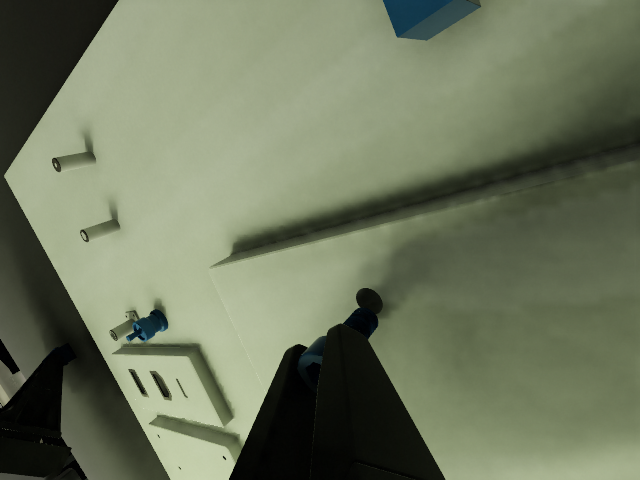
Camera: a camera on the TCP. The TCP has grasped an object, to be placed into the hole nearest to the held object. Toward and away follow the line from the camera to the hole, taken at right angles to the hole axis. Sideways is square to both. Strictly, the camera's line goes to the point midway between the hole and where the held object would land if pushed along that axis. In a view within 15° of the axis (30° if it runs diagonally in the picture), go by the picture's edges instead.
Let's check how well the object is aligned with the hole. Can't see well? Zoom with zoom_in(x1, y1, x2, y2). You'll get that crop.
zoom_in(320, 260, 420, 360)
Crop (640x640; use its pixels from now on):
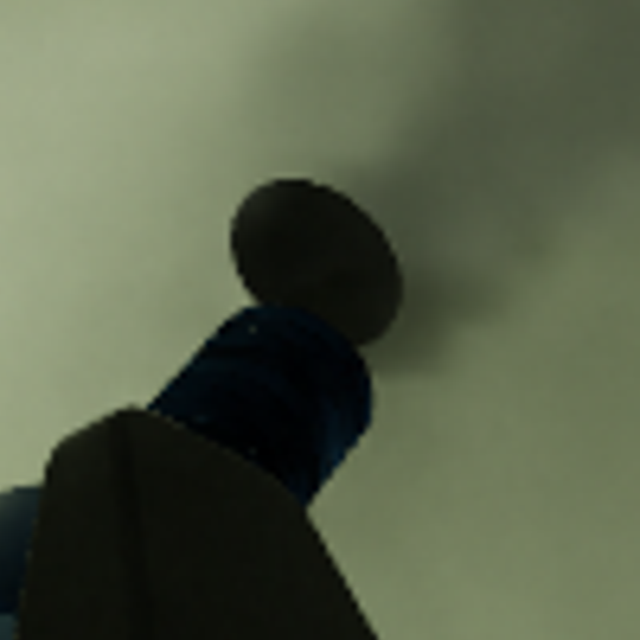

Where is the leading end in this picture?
(294,375)

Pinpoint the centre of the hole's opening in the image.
(313,265)

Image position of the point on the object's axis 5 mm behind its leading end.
(250,429)

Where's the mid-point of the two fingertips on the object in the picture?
(33,536)

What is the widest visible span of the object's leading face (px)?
178 px

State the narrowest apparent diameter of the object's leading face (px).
134 px

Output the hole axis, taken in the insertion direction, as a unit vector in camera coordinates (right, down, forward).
[0.56, -0.37, 0.75]

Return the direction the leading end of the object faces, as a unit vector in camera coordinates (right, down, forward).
[0.51, -0.32, 0.80]

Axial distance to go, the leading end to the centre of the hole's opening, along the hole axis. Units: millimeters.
3.5 mm

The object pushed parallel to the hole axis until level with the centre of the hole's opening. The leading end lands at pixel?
(327,338)

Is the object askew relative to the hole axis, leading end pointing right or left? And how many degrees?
Left, 1.0°

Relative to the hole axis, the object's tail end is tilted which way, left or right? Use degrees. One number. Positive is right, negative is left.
+1.0

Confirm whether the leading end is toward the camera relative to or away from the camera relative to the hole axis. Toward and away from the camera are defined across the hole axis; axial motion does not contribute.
Away

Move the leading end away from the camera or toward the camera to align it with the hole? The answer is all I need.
Toward

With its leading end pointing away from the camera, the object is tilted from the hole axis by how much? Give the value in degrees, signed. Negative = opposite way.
+4.7
